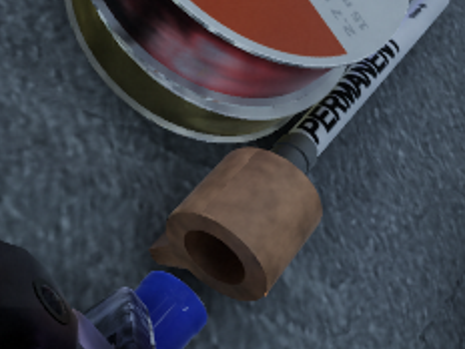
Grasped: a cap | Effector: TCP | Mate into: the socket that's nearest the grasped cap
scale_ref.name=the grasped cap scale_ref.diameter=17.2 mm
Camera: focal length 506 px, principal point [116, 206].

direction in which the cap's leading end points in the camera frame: [0.66, -0.62, 0.42]
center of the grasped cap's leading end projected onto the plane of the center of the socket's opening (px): [214, 254]
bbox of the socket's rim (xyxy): [183, 230, 245, 284]
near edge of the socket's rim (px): [225, 243]
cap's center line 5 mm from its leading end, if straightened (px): [165, 311]
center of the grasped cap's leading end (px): [178, 296]
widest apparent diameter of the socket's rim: 75 px
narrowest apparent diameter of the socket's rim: 35 px
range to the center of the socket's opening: 12.8 cm
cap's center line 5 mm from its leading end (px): [165, 311]
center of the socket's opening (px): [213, 257]

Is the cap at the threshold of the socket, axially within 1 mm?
no
